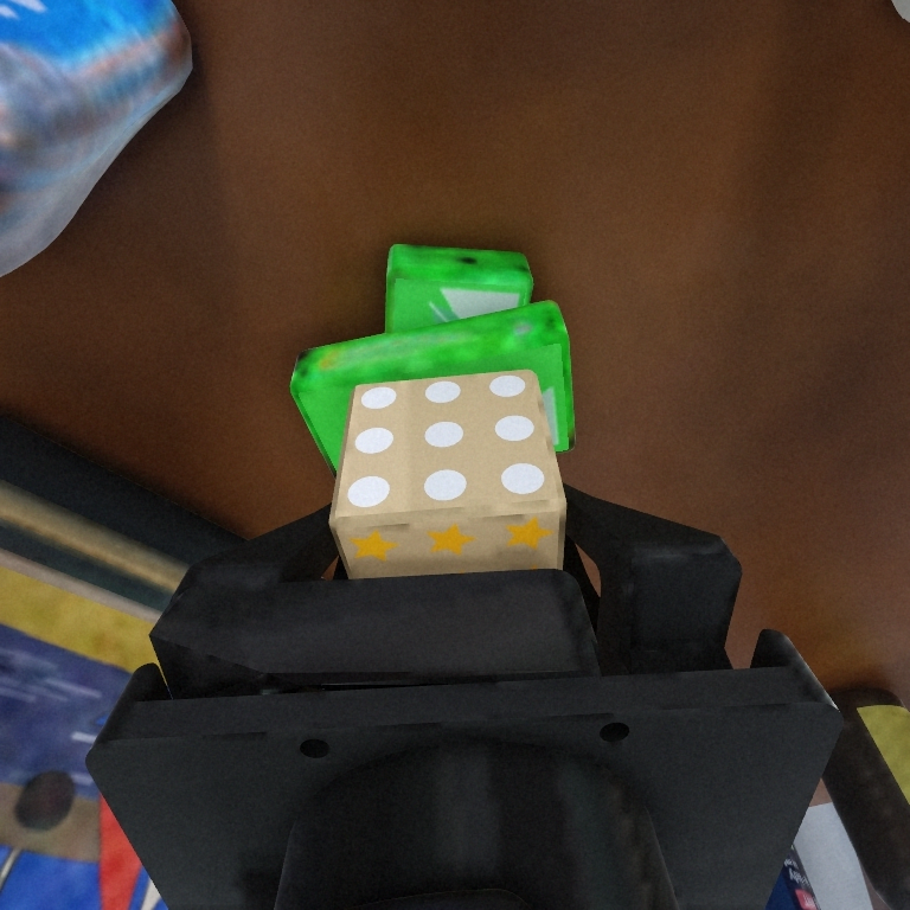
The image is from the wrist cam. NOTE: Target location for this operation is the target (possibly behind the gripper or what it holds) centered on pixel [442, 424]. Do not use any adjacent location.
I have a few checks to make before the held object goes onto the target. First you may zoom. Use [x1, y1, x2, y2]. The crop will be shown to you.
[160, 190, 660, 690]
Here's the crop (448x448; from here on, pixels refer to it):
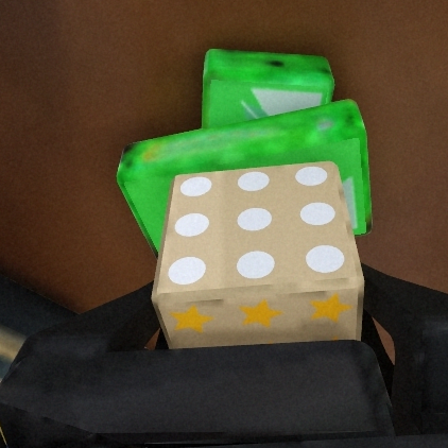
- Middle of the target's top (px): (252, 210)
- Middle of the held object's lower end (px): (260, 226)
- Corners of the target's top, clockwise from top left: (117, 180), (364, 132), (372, 237), (162, 273)
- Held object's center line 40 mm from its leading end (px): (264, 315)
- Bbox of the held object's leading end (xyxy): [171, 158, 335, 282]
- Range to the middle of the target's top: 18.5 cm
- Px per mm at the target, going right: 2.8
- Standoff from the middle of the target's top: 4.9 mm
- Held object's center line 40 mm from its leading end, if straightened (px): (266, 315)
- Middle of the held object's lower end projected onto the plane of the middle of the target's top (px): (260, 217)
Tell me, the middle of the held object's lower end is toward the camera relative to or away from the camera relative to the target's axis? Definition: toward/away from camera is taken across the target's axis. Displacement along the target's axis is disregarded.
Away
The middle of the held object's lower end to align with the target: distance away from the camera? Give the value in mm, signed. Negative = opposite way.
-3.5
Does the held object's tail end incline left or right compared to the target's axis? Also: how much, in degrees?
Left, 1 degree
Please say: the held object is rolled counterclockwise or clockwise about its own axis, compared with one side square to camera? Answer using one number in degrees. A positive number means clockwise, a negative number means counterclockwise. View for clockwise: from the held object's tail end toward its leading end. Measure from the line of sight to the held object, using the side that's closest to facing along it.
-4
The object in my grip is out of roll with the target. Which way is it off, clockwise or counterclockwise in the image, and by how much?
Clockwise, by 6°.
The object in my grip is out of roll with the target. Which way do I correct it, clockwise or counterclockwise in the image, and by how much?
Counterclockwise, by 6°.
